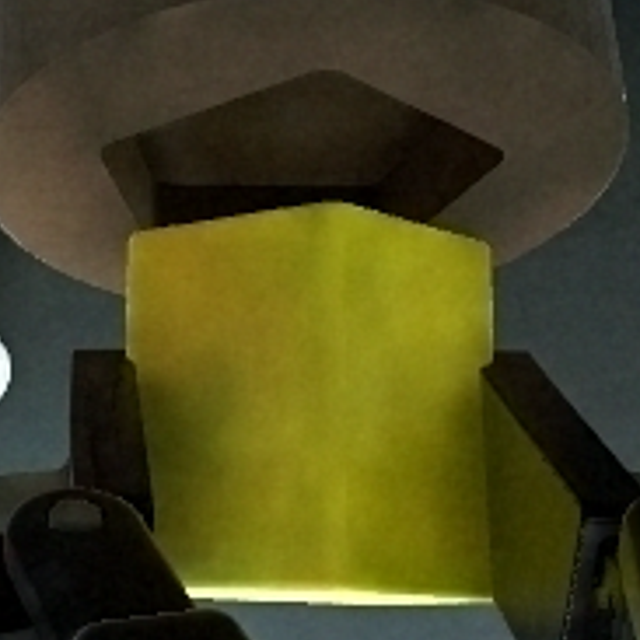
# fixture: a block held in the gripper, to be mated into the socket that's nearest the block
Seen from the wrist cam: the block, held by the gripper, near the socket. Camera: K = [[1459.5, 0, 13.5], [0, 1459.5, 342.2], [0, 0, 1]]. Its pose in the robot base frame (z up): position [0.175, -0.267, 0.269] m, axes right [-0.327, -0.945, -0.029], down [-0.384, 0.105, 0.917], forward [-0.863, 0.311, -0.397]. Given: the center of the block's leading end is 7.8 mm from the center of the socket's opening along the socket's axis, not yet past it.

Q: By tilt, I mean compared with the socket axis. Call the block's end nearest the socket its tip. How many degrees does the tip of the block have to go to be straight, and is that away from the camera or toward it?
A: 12°, away from the camera
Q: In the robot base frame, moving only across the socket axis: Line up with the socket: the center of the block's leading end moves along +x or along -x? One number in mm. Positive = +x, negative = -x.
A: +2
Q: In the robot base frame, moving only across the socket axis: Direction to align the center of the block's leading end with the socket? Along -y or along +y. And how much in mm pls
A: 0 mm
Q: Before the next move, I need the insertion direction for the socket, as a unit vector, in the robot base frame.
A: [0.00, 0.00, -1.00]
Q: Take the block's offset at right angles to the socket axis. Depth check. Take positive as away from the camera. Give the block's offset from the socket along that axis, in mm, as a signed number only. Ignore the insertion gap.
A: +2
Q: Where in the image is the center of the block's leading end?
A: x=299, y=252
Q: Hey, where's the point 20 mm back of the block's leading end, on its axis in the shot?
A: x=300, y=422
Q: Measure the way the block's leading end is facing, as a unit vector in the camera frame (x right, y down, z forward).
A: [0.04, -0.98, 0.20]
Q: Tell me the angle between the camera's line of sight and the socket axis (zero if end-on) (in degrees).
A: 61
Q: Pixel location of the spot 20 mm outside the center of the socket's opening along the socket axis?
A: x=300, y=340
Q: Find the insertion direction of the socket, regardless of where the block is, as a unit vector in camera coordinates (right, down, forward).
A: [0.03, -0.92, 0.40]
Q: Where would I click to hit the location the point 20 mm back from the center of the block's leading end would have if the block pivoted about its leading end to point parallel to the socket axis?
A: x=308, y=413
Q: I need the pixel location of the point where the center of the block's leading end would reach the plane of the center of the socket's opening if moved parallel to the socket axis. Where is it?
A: x=296, y=194
